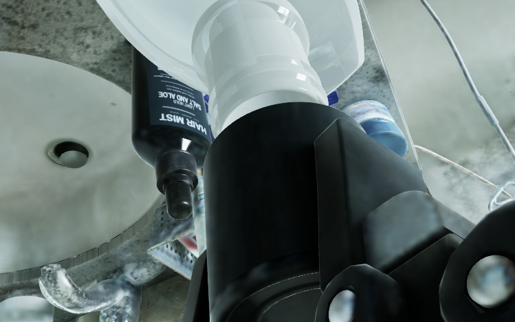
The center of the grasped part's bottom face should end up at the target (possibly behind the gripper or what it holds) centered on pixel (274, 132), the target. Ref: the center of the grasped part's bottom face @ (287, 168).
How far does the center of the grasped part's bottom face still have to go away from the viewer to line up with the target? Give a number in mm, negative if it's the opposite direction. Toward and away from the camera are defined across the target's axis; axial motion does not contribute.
12.9

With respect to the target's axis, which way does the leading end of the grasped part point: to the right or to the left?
right

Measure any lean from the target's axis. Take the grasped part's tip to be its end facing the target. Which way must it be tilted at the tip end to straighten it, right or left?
left

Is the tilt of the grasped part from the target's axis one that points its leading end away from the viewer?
yes

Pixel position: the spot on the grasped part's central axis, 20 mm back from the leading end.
(300, 234)

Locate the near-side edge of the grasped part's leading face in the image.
(268, 104)

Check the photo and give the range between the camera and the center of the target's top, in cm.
14.5 cm

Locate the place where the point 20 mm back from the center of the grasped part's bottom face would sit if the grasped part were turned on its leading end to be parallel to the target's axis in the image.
(308, 237)

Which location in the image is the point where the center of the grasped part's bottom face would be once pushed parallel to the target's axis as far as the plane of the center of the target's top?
(266, 101)

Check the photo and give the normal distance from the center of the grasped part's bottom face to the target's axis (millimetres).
12.9
